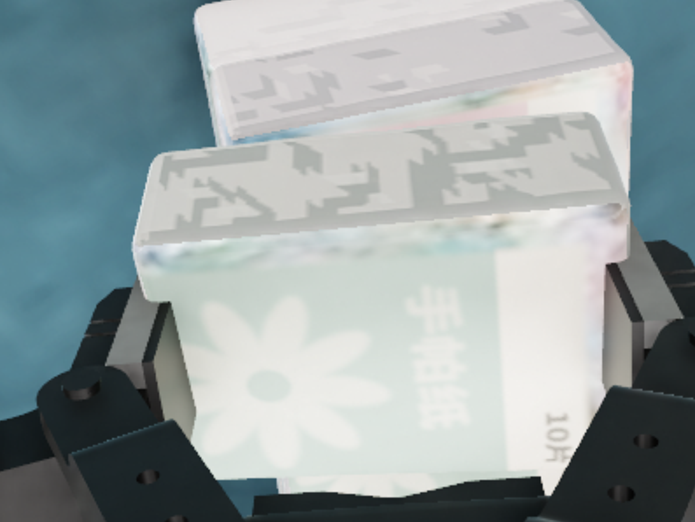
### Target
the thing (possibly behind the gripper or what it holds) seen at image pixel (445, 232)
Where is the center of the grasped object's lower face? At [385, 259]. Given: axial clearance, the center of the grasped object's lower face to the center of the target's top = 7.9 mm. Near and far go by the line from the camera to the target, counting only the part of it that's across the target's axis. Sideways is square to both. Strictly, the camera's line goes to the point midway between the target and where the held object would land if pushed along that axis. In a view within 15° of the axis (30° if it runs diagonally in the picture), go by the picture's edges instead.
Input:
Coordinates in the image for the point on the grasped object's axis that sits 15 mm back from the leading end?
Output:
[389, 315]
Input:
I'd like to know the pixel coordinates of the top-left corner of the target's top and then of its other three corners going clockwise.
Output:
[229, 143], [640, 61], [626, 307], [272, 382]
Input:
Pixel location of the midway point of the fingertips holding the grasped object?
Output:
[386, 290]
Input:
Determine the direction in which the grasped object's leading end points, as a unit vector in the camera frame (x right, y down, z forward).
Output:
[0.03, -0.58, 0.82]
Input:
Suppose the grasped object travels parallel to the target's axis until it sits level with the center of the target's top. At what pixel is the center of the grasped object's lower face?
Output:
[374, 232]
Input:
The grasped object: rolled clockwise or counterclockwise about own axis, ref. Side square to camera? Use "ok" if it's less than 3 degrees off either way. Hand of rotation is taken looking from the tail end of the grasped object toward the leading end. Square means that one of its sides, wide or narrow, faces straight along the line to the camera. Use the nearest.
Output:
ok
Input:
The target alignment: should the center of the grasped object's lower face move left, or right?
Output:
right
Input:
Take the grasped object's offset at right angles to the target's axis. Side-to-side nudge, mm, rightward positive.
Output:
11.4 mm
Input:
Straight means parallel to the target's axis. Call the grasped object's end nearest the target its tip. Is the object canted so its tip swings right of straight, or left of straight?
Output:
Right
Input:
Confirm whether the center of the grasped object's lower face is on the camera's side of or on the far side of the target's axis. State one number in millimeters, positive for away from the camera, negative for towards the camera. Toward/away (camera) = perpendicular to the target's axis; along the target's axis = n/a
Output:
-6.3
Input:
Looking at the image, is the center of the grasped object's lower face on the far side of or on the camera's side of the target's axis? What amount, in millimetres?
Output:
6.3 mm to the camera's side
